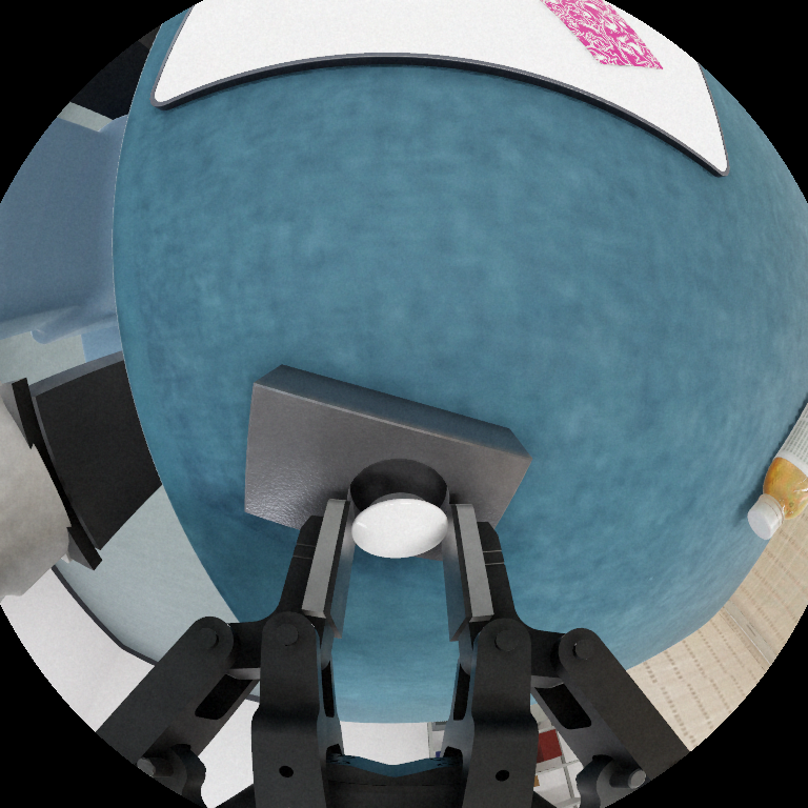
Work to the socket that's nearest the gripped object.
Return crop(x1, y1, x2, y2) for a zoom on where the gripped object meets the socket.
crop(320, 360, 510, 550)
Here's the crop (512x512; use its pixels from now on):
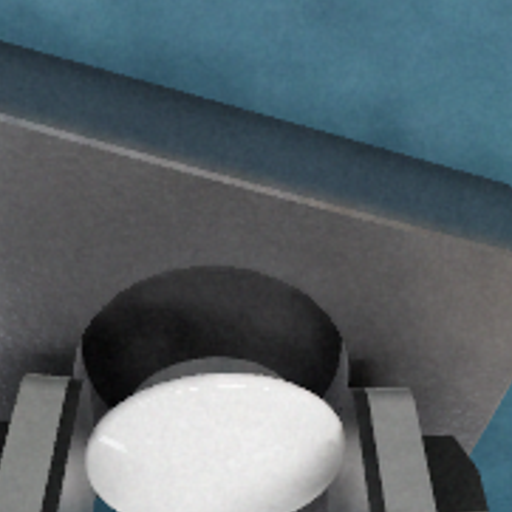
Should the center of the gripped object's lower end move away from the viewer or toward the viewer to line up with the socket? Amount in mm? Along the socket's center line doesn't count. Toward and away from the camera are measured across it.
0.6 mm toward
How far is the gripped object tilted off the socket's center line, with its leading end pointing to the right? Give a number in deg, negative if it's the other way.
-4
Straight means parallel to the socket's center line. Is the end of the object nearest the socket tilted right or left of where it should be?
left
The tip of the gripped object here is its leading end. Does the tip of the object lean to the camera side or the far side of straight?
It leans to the camera side, by 11°.
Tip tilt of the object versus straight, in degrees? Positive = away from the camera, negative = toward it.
-11°
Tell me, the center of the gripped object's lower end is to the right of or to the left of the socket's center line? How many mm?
0.1 mm left
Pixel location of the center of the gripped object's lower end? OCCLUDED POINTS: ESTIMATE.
[211, 413]
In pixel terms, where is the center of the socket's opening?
[211, 383]
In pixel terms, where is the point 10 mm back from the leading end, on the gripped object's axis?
[218, 483]
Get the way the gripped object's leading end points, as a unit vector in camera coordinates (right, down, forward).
[-0.09, -0.51, 0.86]
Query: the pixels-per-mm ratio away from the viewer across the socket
6.5
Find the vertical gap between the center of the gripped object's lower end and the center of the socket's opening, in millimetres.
4.8
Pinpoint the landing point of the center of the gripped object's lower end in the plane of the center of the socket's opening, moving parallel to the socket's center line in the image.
[211, 387]
